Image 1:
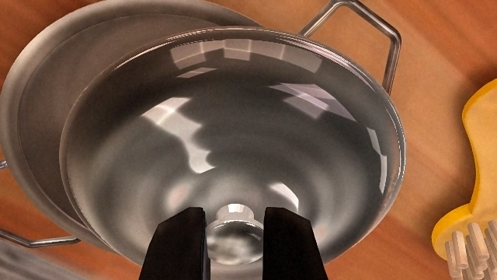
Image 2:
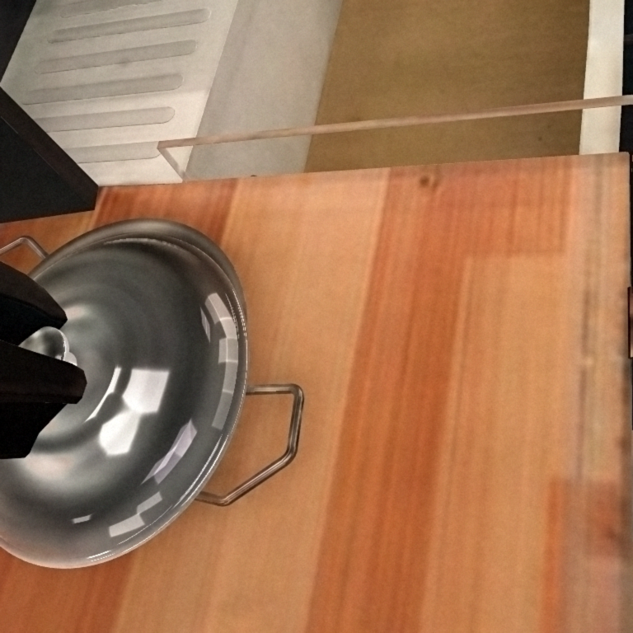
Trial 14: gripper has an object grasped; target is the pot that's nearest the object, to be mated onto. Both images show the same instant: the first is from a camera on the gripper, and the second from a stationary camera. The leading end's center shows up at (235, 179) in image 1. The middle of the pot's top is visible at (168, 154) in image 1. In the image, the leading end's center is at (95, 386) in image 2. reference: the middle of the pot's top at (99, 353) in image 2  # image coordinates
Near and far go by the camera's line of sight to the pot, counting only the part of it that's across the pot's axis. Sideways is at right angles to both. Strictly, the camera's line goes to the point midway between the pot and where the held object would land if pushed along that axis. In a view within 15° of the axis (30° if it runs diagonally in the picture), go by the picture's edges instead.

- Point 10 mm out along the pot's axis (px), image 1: (165, 176)
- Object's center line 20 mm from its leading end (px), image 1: (236, 237)
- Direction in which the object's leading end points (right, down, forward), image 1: [-0.04, -0.64, 0.77]
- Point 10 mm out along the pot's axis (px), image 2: (78, 340)
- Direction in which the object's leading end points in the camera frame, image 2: [0.37, 0.39, 0.84]
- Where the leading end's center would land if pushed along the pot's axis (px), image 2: (122, 402)
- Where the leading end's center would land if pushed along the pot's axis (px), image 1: (234, 150)
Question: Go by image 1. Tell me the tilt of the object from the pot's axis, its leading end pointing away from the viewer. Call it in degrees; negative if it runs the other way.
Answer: -3.4
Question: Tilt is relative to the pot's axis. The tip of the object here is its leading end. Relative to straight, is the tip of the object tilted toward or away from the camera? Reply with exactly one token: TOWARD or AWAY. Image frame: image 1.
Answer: TOWARD
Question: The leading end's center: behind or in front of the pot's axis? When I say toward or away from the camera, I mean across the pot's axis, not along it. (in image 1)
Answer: In front
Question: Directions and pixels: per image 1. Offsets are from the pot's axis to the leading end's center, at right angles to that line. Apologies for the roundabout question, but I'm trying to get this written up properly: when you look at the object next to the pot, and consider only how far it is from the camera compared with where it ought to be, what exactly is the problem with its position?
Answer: It's too close to the camera
